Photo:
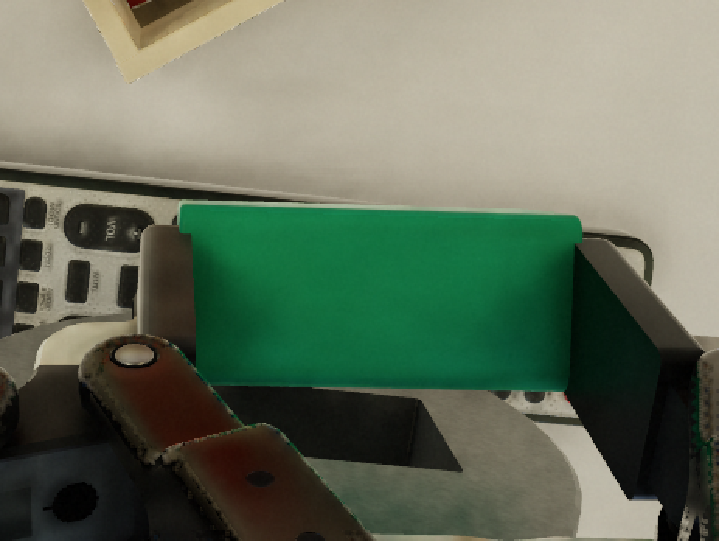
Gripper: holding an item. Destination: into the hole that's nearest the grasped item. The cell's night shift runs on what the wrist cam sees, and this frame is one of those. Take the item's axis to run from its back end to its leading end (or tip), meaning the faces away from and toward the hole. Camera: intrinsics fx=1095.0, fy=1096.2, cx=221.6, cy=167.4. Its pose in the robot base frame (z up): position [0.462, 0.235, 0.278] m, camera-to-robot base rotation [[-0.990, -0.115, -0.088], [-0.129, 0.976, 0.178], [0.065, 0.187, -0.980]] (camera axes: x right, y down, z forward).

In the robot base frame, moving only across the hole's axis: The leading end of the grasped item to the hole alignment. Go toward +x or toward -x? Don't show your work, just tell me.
+x
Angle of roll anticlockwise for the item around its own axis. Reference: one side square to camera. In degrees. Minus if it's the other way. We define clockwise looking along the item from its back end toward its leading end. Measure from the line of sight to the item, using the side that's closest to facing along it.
+11
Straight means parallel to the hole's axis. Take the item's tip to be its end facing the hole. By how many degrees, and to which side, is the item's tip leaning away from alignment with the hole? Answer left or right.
7 degrees, right
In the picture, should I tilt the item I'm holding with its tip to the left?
Yes
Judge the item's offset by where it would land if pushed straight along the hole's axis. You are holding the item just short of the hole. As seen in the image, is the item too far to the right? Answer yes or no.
Yes
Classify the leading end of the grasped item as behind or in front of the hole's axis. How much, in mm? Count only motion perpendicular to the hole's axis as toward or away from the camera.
In front, 9.0 mm
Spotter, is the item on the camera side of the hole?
Yes
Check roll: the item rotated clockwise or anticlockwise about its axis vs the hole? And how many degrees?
Clockwise, 1 deg
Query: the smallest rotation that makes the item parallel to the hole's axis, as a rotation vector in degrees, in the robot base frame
[-11, 0, -5]
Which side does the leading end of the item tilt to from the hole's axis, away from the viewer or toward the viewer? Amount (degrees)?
Toward, 10 deg
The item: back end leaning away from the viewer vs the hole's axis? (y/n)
Yes
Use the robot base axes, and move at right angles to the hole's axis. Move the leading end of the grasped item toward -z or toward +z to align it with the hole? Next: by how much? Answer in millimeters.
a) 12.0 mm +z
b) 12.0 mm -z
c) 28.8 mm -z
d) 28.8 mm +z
b
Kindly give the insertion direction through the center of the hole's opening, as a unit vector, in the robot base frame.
[0.00, 1.00, 0.00]
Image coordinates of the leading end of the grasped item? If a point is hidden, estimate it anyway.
[363, 375]
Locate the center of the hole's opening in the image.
[258, 414]
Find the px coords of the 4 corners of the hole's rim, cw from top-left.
[77, 363], [420, 398], [464, 472], [63, 433]
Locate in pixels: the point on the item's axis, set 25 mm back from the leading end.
[367, 217]
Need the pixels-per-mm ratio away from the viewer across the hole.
2.3
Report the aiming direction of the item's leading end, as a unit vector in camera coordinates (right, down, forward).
[-0.03, 1.00, 0.00]
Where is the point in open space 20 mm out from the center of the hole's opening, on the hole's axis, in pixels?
[274, 302]
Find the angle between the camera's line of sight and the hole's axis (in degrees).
67 deg
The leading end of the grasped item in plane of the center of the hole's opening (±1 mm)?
No
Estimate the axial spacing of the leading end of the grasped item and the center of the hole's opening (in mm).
13.3 mm
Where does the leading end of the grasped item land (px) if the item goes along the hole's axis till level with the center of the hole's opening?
[350, 453]
